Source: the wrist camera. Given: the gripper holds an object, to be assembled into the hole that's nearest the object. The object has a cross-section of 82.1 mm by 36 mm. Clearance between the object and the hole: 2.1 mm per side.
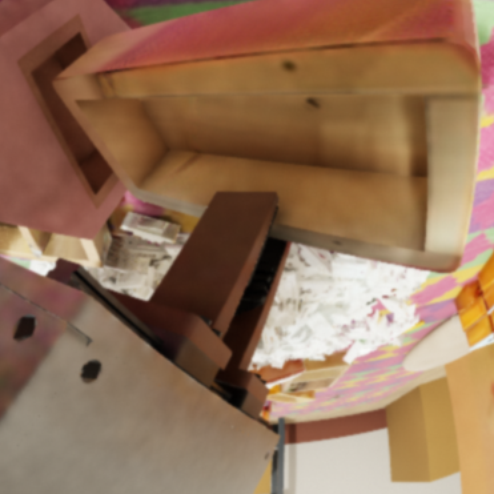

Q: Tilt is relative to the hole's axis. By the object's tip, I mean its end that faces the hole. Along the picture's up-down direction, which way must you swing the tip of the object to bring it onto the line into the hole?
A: Upward
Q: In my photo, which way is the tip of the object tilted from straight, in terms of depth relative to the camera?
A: Away from the camera
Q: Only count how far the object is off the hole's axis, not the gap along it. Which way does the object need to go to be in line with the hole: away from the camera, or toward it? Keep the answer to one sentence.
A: It needs to go toward the camera.
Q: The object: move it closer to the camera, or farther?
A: Closer
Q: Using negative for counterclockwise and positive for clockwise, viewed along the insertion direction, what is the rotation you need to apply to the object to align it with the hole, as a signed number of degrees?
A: +2°
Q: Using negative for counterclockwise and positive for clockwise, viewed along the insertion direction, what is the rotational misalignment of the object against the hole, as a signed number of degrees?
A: -2°
